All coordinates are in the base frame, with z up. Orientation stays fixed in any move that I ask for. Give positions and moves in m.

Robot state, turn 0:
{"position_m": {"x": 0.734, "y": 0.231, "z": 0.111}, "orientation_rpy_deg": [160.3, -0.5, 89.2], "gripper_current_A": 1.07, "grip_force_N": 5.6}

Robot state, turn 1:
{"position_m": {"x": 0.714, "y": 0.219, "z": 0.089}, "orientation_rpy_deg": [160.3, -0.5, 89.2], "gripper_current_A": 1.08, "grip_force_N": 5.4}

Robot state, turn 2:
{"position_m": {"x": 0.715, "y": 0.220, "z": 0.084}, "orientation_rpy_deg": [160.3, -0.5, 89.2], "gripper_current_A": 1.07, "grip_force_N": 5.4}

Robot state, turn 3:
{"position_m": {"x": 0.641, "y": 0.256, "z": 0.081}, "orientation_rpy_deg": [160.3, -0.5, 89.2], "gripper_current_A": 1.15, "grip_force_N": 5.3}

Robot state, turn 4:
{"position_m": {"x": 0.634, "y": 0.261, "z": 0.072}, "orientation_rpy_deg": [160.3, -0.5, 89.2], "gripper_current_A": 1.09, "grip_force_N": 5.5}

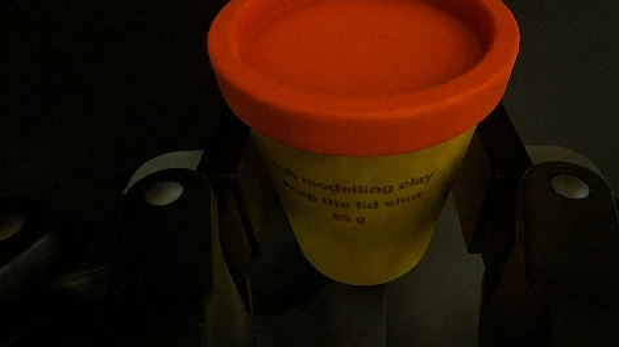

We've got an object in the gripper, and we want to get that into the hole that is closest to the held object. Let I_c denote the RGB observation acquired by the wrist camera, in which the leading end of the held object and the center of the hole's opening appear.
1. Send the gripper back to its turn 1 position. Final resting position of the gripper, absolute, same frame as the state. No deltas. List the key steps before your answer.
Now at {"x": 0.634, "y": 0.261, "z": 0.072}
Move by {"x": 0.080, "y": -0.042, "z": 0.017}
x: 0.634 + 0.080 = 0.714
y: 0.261 - 0.042 = 0.219
z: 0.072 + 0.017 = 0.089
Answer: {"x": 0.714, "y": 0.219, "z": 0.089}
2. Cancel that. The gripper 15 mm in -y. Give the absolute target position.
{"x": 0.634, "y": 0.246, "z": 0.072}
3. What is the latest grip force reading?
5.5 N
